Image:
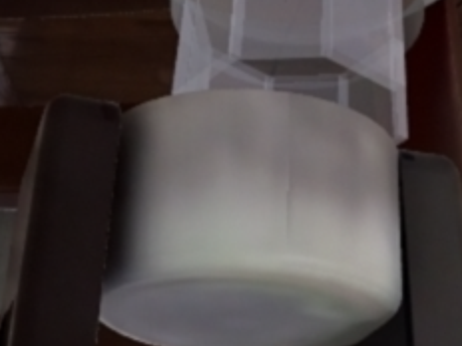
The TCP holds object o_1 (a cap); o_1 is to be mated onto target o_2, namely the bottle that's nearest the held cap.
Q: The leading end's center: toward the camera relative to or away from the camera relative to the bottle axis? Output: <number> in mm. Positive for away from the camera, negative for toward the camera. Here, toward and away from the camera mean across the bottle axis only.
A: 1.5

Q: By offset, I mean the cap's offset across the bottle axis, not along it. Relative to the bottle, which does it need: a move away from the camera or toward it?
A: toward

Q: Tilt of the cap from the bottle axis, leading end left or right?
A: left

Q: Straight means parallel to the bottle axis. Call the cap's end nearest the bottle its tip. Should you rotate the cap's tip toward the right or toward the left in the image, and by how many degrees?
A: Toward the right, 2°

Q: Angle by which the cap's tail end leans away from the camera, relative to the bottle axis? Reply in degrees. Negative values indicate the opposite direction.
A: 5

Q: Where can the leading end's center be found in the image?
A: (247,161)

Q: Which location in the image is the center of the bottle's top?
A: (292,118)

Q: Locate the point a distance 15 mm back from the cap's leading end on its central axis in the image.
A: (242,302)

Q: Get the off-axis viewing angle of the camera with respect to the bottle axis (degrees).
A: 56°

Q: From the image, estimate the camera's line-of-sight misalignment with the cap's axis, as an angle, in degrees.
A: 64°

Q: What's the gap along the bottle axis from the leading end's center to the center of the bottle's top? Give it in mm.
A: 4.6 mm

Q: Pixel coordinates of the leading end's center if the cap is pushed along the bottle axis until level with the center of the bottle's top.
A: (250,123)

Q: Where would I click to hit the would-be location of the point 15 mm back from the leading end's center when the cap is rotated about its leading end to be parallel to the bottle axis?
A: (237,297)

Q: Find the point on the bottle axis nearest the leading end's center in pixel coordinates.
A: (290,156)
